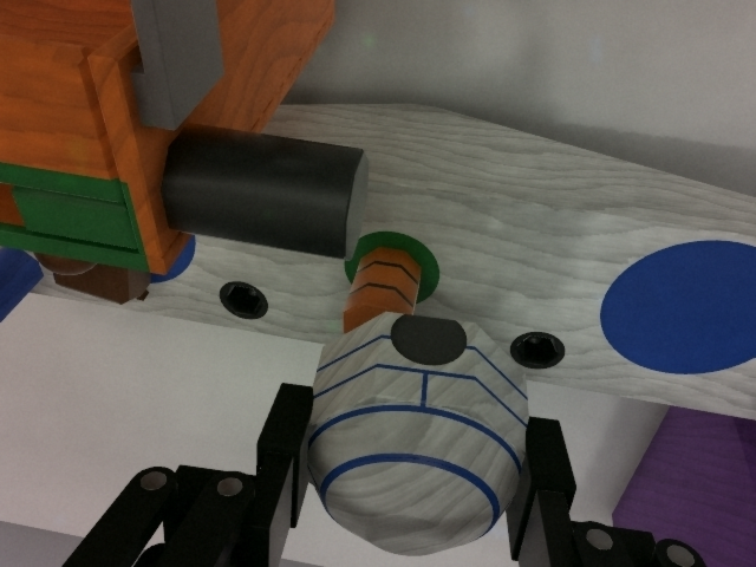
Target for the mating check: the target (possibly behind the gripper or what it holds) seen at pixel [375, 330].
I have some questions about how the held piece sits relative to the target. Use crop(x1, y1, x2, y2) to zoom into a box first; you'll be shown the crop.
crop(230, 227, 570, 567)
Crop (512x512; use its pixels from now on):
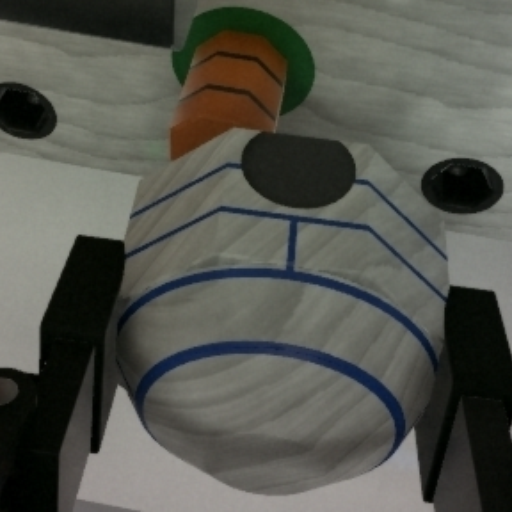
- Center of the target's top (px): (218, 155)
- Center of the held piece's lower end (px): (284, 238)
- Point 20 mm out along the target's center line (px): (189, 260)
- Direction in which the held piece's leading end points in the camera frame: [0.12, -0.65, 0.75]

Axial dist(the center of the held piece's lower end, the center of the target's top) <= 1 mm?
No
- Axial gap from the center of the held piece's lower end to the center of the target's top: 1.7 cm
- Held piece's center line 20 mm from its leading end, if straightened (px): (260, 372)
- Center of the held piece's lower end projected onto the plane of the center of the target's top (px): (300, 147)
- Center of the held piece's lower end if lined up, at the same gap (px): (193, 244)

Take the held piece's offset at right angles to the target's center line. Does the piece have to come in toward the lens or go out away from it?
out

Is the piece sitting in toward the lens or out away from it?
in

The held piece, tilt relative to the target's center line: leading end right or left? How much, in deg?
4° left

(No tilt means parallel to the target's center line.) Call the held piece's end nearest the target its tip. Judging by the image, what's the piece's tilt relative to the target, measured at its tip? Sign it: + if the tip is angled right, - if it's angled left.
-4°
